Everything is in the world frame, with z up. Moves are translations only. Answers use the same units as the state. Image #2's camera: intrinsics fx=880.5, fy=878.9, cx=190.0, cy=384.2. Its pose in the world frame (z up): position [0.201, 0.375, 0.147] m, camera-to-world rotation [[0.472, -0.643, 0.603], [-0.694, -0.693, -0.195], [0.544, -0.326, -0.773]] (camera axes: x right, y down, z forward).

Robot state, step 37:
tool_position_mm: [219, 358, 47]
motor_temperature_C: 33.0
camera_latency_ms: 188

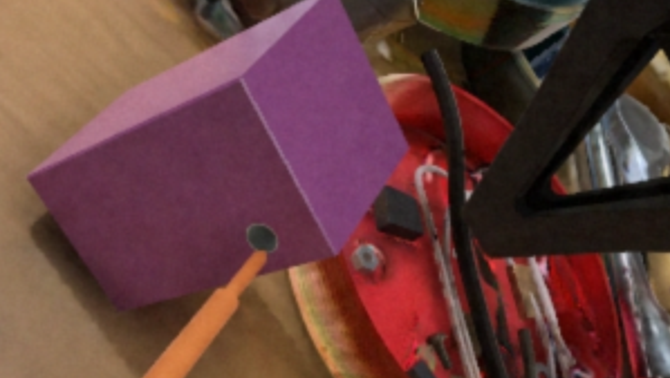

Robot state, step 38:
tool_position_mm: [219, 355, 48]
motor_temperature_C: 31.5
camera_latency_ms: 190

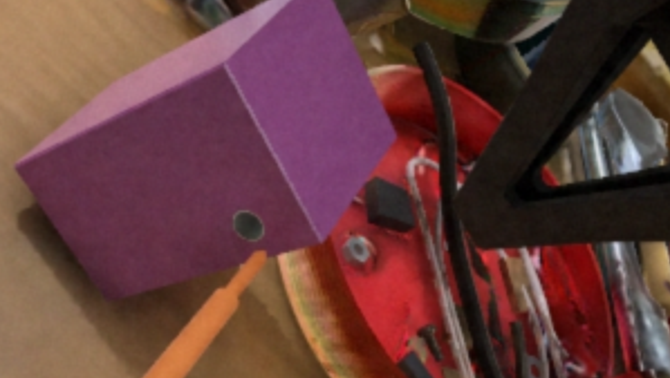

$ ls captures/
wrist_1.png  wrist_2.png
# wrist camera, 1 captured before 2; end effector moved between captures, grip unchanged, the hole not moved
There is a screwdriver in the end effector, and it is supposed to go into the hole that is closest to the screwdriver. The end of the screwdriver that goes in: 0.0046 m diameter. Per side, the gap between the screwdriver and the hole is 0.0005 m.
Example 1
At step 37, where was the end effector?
[219, 358, 47]
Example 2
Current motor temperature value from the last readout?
31.5 C
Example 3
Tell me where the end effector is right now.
[219, 355, 48]
